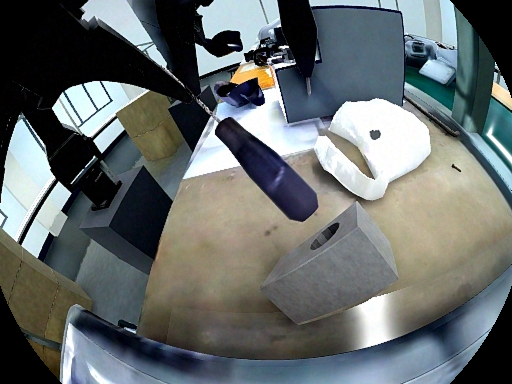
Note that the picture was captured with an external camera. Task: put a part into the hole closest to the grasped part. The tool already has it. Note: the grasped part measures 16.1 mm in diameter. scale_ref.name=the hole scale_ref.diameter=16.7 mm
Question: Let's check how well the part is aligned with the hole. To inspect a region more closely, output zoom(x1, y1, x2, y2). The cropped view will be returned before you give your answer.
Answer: zoom(200, 120, 360, 280)
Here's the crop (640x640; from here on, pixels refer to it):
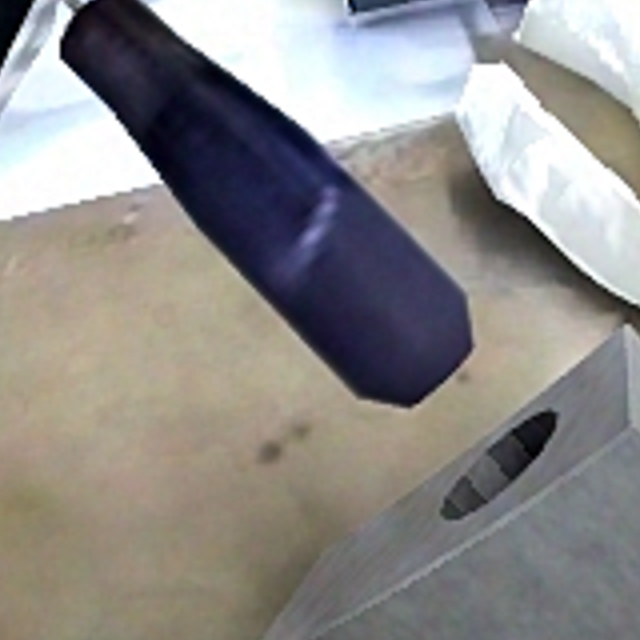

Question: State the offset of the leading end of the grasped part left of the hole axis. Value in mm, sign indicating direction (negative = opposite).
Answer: -1.7

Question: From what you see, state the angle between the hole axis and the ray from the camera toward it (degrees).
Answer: 74 degrees

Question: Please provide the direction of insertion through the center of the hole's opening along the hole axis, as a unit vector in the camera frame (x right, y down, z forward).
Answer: [0.67, 0.72, -0.15]

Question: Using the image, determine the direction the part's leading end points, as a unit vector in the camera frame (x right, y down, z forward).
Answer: [0.67, 0.72, -0.18]

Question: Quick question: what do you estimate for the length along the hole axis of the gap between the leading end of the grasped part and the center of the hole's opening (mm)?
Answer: 11.1 mm

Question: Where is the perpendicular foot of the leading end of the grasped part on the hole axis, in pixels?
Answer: [429, 389]

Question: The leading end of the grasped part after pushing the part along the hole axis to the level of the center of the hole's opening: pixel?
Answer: [510, 453]
